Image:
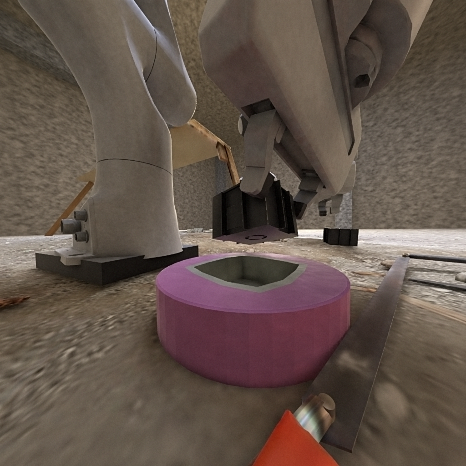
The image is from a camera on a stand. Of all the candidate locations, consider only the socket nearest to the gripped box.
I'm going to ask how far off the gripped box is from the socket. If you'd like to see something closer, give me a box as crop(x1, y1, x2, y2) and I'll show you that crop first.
crop(120, 140, 310, 330)
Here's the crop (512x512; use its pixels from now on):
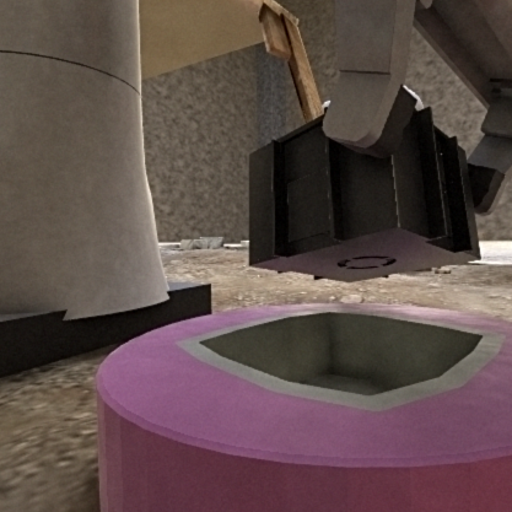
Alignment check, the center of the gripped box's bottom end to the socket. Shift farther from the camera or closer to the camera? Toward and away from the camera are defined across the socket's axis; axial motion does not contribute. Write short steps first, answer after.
Bottom at (366, 262), socket at (342, 338)
Gap along the axis ≈ 22.4 mm
Pushed straight in, it lands at (366, 321)
Its miss has a component of 17.7 px farther from the camera
Scale that way ≈ 0.67 px/mm
Offset = 17.7 / 0.67 = 26.4 mm
Answer: closer
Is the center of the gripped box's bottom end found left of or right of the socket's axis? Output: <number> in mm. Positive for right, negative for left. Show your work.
Bottom at (366, 262), socket at (342, 338)
Gap along the axis ≈ 22.4 mm
Pushed straight in, it lands at (366, 321)
Its miss has a component of 24.6 px right
Scale that way ≈ 2.88 px/mm
Offset = 24.6 / 2.88 = 8.5 mm
Answer: 8.5
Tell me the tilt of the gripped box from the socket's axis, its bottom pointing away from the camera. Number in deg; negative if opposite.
-16
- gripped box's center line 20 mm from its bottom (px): (362, 213)
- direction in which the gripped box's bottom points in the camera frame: [0.04, 0.97, -0.24]
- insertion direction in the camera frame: [0.02, 1.00, 0.03]
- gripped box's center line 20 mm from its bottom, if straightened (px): (365, 210)
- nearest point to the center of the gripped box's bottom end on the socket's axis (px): (341, 268)
